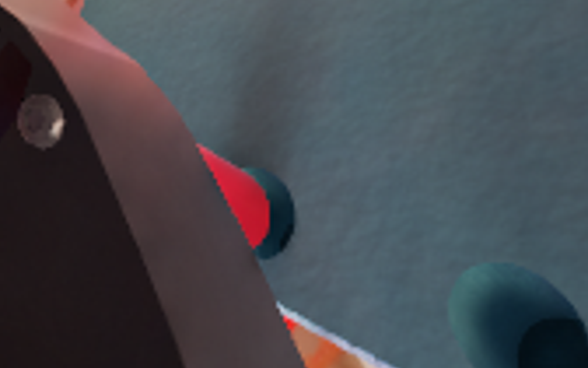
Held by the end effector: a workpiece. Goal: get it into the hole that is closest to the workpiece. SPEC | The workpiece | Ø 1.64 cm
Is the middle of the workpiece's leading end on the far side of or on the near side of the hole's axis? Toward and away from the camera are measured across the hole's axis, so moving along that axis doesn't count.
Far side

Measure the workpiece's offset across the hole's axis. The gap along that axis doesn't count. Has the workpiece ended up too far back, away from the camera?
Yes

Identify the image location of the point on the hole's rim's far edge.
(218, 187)

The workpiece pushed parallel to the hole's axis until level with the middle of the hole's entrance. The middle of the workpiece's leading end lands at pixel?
(241, 216)

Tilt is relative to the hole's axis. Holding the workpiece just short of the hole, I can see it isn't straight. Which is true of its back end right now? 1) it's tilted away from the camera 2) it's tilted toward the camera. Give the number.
2

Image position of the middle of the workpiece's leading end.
(230, 209)

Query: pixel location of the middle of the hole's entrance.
(253, 211)

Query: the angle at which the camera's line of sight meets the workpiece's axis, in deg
27°

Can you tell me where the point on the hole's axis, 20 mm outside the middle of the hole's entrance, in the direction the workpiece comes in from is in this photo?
(198, 173)
